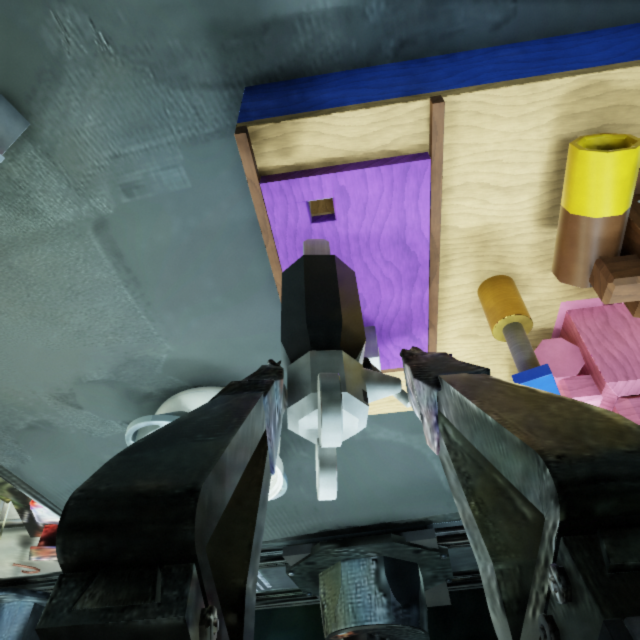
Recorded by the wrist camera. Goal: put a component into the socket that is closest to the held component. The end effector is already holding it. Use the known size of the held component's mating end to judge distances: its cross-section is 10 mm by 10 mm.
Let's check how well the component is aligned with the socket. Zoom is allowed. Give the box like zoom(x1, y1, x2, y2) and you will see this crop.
zoom(210, 150, 380, 320)
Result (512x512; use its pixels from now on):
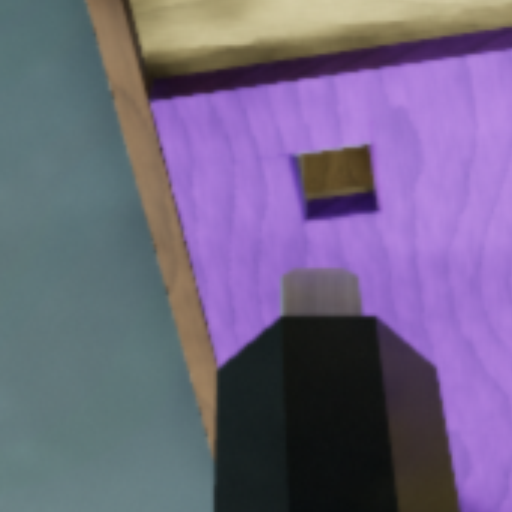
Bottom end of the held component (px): (317, 290)
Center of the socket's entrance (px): (336, 184)
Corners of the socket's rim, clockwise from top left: (291, 156), (370, 145), (380, 212), (304, 222)
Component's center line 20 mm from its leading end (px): (324, 383)
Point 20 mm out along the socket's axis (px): (340, 263)
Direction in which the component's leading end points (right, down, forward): [-0.05, -0.68, 0.74]
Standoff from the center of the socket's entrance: 32.5 mm
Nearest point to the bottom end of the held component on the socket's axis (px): (343, 318)
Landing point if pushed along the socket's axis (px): (314, 157)
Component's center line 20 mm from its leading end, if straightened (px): (320, 388)

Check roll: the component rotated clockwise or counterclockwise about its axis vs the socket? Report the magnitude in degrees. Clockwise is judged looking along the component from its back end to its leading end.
10 degrees clockwise

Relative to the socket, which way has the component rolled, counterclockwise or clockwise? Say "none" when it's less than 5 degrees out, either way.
Clockwise

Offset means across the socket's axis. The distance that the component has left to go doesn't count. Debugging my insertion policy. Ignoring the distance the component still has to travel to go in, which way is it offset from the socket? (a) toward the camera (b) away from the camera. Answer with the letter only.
a

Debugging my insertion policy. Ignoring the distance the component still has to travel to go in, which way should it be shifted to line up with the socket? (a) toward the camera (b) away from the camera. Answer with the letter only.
b

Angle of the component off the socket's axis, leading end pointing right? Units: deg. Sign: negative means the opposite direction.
-1

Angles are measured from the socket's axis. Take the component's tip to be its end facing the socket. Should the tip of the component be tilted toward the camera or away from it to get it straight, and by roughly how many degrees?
Toward the camera, 2°

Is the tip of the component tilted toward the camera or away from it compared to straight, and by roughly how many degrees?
Away from the camera, 2°
